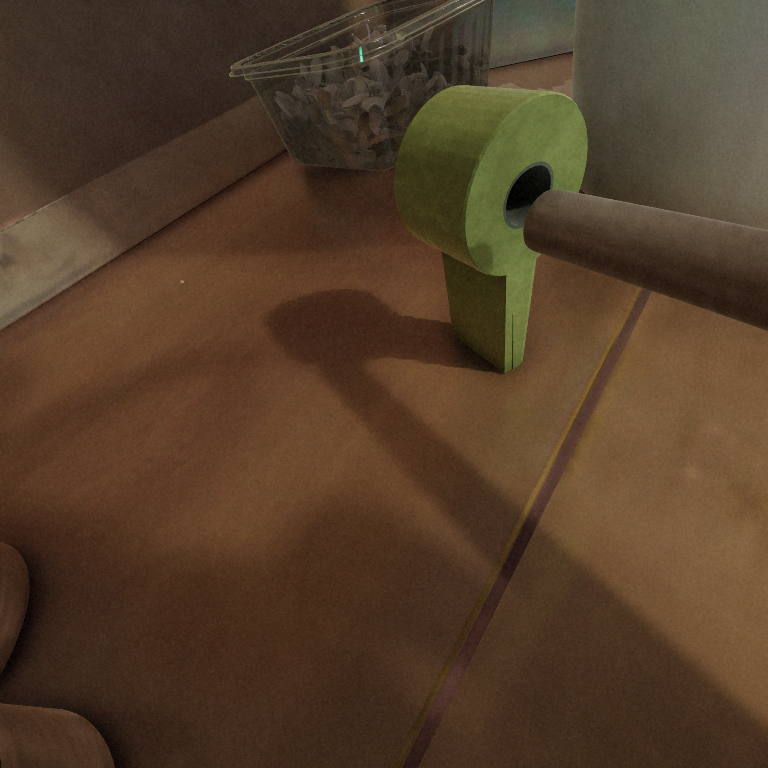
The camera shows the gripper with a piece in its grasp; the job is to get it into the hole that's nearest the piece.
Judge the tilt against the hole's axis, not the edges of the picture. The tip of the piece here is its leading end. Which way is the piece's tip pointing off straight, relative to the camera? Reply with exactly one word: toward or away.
toward

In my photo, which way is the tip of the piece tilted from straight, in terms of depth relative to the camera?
Toward the camera

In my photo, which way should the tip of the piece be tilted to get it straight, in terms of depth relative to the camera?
Away from the camera

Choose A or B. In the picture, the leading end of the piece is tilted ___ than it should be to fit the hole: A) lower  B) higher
A

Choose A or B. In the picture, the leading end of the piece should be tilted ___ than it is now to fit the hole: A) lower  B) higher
B

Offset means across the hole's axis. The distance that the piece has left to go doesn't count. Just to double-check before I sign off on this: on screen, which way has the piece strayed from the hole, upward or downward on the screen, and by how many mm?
Downward, 3.5 mm

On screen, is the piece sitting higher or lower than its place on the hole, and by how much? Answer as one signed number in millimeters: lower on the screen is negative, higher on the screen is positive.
-3.5 mm

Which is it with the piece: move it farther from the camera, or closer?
Move it farther from the camera, 8.6 mm.

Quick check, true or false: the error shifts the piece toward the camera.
True
